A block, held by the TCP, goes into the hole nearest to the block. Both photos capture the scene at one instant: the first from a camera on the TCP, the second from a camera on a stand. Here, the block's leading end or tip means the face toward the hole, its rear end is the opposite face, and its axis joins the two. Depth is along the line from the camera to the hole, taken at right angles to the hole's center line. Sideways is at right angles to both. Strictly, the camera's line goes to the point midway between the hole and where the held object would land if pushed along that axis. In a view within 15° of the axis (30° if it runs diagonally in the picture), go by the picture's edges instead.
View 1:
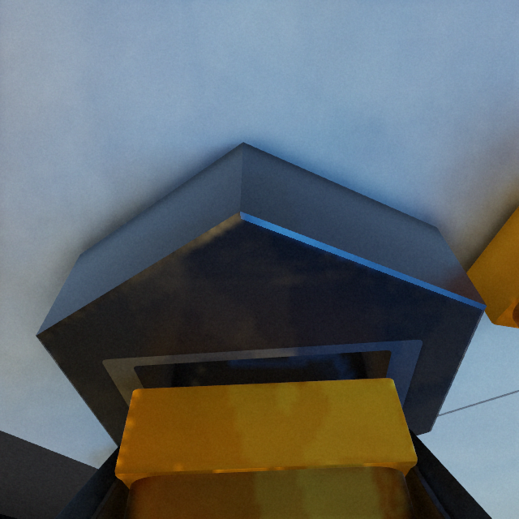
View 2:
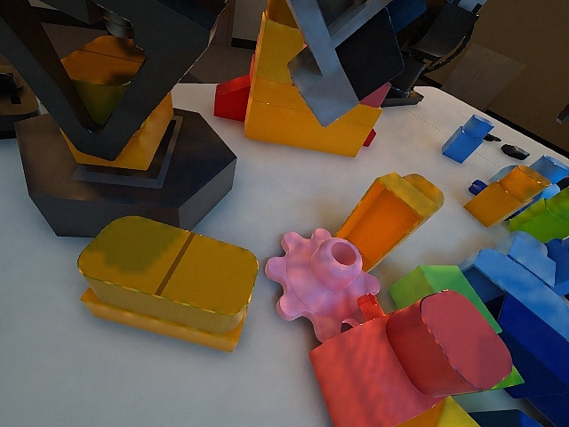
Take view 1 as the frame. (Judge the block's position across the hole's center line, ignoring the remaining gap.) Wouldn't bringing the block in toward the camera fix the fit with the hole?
Yes
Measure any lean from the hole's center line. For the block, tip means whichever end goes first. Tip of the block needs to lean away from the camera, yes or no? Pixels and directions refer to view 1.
Yes
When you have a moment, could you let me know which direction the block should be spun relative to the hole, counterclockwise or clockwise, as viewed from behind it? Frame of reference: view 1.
Counterclockwise
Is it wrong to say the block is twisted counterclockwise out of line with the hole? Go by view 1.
Yes
